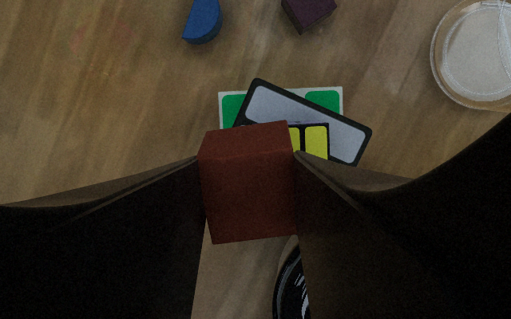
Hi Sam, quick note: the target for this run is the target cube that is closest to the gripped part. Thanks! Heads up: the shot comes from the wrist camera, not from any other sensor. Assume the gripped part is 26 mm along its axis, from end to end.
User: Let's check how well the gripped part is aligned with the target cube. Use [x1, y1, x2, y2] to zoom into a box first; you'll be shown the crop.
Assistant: [120, 39, 400, 319]
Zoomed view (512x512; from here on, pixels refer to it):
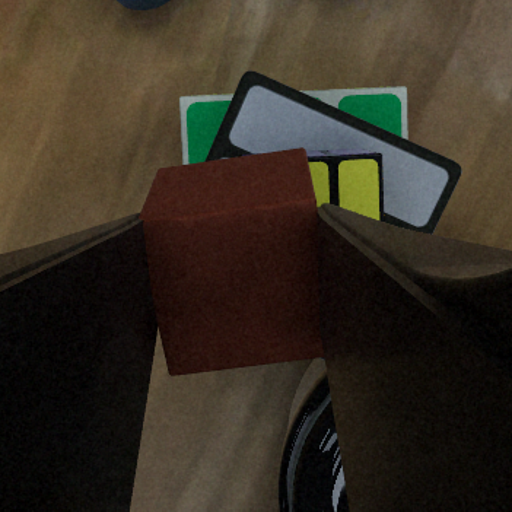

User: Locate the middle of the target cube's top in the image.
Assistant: (311, 231)

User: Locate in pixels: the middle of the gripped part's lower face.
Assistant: (242, 225)

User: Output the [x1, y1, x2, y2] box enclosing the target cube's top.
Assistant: [233, 152, 387, 306]

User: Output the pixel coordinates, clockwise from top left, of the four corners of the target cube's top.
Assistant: (233, 160), (383, 152), (387, 299), (241, 306)

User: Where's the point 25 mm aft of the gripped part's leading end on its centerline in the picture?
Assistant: (238, 291)

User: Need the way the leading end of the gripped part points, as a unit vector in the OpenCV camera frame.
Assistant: [0.01, -0.37, 0.93]

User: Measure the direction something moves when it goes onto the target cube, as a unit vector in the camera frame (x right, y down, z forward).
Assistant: [0.02, -0.13, 0.99]

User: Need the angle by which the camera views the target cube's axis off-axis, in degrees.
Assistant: 9 degrees

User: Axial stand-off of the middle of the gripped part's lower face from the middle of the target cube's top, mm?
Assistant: Unclear from nearly end-on: about 7 to 22 mm. A look from the side would settle it.

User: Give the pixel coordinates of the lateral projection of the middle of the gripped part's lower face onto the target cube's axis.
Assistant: (315, 241)

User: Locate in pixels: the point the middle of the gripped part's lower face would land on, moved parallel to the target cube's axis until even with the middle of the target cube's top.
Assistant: (244, 216)

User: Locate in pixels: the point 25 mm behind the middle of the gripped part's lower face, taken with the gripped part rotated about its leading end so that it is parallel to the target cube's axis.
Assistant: (236, 249)

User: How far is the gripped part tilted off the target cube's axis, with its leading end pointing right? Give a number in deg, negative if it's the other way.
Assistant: -1

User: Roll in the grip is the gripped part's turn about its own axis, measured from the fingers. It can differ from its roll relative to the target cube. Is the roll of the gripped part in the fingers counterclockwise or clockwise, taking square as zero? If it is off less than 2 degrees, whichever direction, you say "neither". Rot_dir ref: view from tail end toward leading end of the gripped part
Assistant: Counterclockwise

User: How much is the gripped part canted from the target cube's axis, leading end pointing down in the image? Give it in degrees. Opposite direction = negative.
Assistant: -14

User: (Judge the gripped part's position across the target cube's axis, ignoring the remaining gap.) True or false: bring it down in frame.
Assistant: True

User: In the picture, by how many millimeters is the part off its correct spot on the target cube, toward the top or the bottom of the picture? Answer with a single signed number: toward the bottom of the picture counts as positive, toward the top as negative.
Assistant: -2.7 mm

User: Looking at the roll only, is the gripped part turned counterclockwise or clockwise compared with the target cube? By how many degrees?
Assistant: Counterclockwise, 6 degrees
